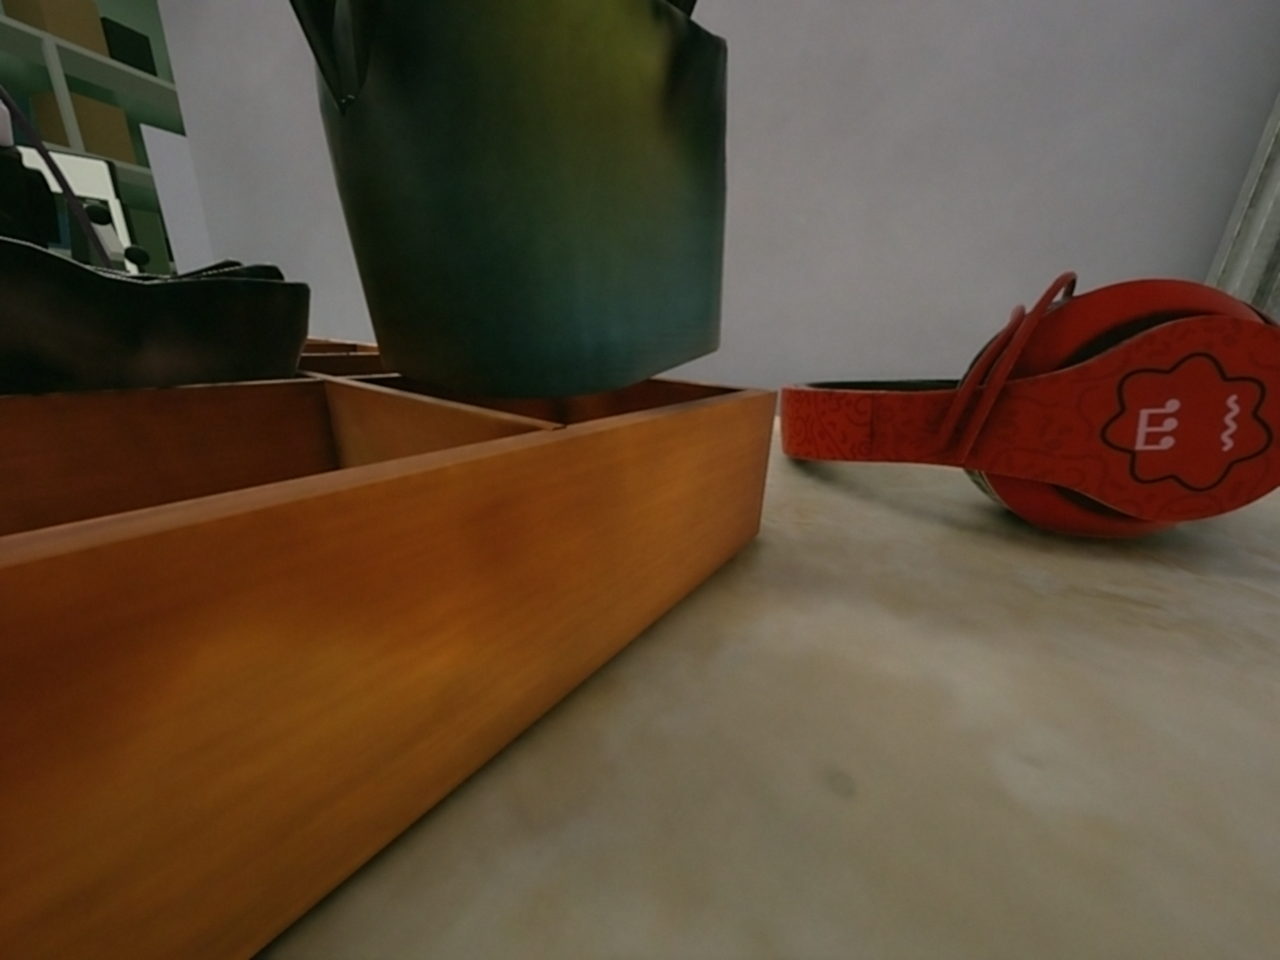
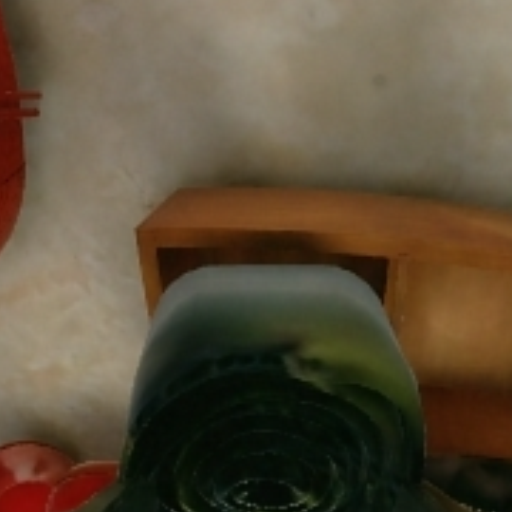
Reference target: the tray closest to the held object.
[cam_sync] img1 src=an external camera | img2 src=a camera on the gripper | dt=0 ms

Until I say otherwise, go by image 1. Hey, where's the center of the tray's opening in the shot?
(558, 385)
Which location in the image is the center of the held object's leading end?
(559, 352)
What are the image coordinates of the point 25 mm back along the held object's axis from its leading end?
(549, 253)
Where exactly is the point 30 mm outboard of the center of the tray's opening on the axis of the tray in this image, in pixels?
(557, 270)
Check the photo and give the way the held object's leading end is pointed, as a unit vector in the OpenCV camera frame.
[0.02, 0.89, 0.45]
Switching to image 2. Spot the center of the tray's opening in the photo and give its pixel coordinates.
(275, 352)
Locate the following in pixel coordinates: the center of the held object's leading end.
(269, 367)
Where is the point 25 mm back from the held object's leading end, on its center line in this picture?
(268, 411)
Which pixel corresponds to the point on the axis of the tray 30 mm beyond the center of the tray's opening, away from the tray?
(260, 404)
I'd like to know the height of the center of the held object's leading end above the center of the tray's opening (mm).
9
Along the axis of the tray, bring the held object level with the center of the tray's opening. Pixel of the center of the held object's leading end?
(273, 353)
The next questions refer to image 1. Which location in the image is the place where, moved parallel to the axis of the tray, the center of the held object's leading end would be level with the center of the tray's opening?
(559, 384)
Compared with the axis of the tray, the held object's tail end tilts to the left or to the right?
Left
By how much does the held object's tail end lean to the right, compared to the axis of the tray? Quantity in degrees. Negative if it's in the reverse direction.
-5
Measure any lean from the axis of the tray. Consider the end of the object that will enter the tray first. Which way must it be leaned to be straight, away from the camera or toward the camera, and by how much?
Toward the camera, 8°
